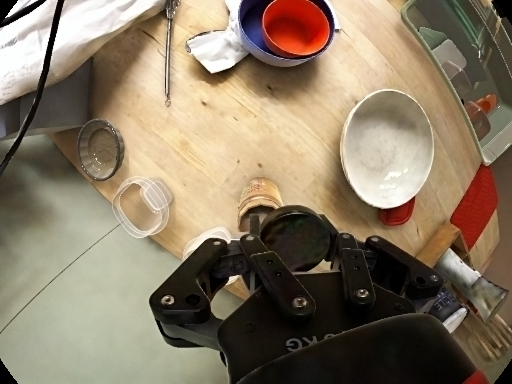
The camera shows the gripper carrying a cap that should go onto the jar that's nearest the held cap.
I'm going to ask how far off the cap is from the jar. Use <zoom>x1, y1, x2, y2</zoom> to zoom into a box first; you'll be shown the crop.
<zoom>200, 130, 380, 310</zoom>
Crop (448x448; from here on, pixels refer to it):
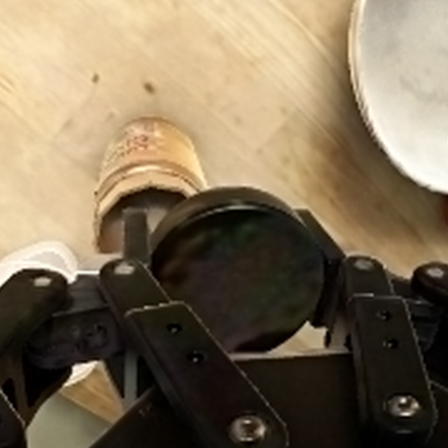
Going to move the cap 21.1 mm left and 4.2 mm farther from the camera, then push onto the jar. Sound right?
Yes. It's already straight, so go ahead.
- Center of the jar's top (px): (154, 239)
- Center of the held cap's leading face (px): (229, 264)
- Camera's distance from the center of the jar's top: 18.2 cm
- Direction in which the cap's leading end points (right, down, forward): [0.00, -0.29, 0.96]
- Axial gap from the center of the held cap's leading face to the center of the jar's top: 34.1 mm
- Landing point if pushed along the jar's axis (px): (212, 216)
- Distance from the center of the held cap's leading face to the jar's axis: 21.5 mm
